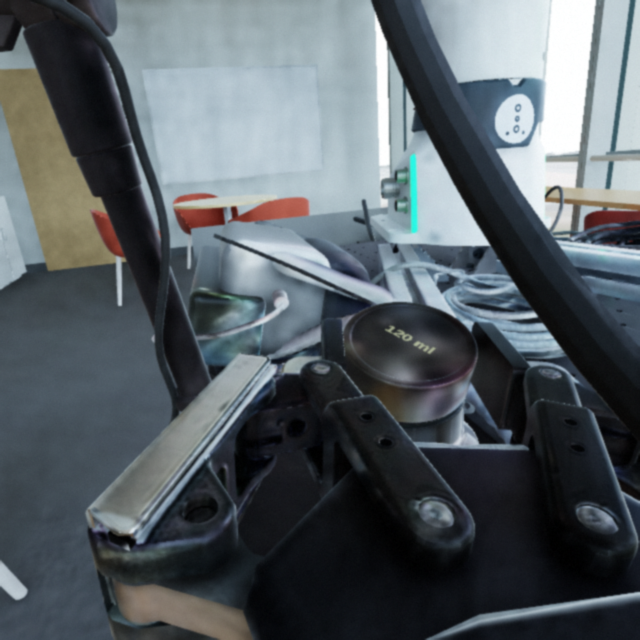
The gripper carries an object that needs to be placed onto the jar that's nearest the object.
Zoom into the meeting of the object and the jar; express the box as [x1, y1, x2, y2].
[280, 210, 540, 470]
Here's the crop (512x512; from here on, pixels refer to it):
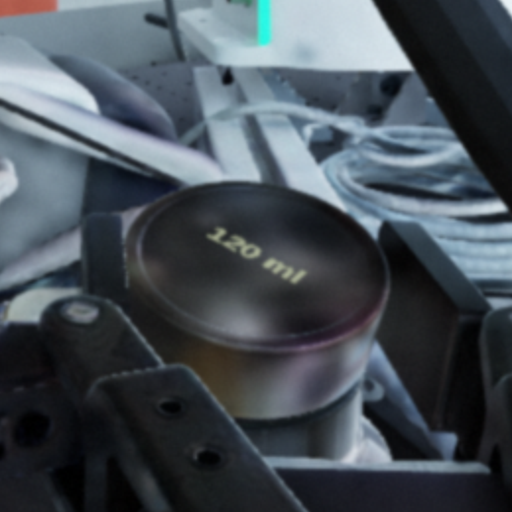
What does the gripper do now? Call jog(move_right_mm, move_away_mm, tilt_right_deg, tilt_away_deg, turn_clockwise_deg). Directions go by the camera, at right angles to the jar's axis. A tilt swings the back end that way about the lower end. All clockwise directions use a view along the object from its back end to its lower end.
jog(-0.3, 0.8, -8, 15, 0)
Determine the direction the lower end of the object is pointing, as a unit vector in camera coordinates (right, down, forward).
[-0.03, 0.81, 0.58]
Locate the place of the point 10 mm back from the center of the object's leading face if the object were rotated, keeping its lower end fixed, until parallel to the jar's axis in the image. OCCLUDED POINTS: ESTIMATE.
[242, 273]
